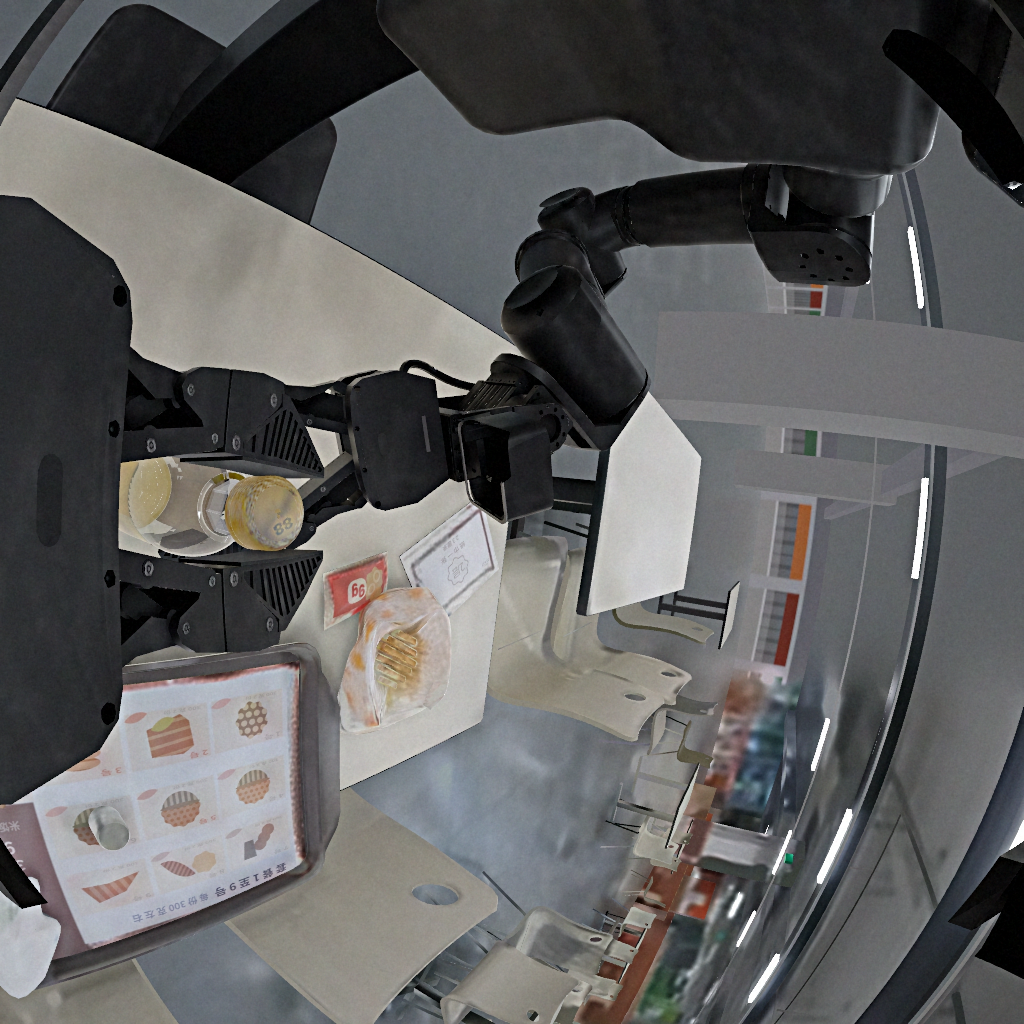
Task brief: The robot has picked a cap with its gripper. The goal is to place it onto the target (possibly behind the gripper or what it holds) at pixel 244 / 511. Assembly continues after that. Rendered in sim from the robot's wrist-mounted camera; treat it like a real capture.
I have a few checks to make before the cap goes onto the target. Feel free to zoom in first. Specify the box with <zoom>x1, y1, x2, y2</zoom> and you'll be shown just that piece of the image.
<zoom>160, 450, 280, 570</zoom>
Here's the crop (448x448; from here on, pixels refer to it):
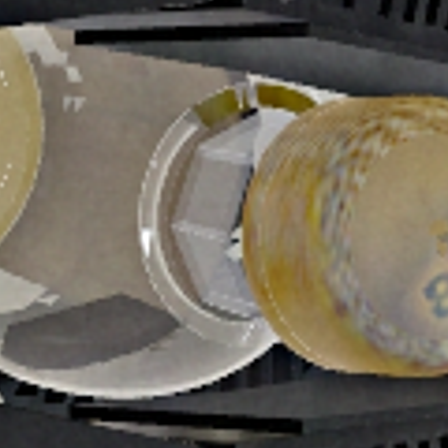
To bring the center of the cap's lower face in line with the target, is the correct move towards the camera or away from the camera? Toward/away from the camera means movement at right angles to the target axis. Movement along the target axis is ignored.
towards
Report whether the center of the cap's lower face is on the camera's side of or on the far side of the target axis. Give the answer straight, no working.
far side
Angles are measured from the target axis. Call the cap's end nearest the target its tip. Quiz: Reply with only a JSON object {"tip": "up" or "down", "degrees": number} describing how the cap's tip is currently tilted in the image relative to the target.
{"tip": "down", "degrees": 5}
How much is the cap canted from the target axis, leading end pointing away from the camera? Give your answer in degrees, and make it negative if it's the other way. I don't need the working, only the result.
-1
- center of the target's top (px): [313, 229]
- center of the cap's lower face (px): [353, 234]
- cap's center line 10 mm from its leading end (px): [401, 235]
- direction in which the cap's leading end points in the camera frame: [-0.88, -0.01, 0.48]
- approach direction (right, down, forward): [-0.86, -0.10, 0.50]
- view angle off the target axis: 30 degrees
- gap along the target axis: 5.4 mm
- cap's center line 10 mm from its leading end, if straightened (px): [399, 243]
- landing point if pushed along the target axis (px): [330, 229]
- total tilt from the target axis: 5 degrees
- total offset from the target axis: 2.4 mm
